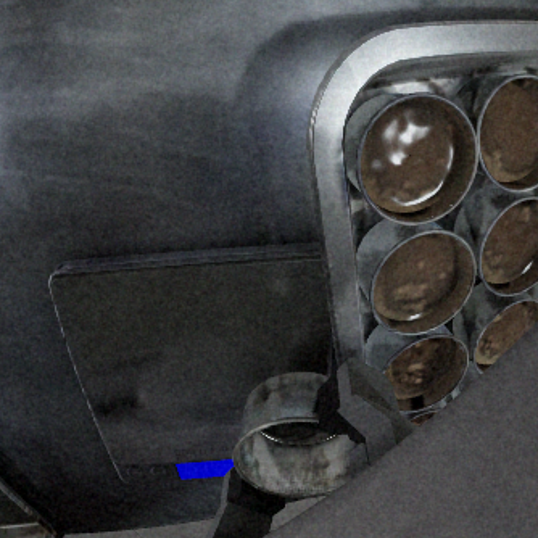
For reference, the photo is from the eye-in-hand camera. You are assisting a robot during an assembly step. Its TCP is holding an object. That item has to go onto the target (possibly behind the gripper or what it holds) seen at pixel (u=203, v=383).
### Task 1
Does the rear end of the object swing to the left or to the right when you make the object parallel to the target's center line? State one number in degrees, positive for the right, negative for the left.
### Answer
11
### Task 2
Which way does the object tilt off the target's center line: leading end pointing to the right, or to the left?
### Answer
right
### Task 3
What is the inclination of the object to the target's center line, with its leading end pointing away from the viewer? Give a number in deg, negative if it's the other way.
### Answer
0
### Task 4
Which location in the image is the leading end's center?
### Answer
(300,410)
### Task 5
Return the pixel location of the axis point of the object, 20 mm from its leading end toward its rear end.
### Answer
(301,454)
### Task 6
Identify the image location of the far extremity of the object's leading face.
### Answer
(302,444)
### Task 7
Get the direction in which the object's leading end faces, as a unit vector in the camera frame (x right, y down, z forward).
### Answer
[-0.03, -0.46, 0.89]
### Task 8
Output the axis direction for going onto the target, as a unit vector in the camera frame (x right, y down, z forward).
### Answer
[-0.22, -0.45, 0.86]
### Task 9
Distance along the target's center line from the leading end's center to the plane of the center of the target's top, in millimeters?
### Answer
22.5 mm
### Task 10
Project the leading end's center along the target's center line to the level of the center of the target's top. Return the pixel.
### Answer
(288,370)
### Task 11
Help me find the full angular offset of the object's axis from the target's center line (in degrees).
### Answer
11°
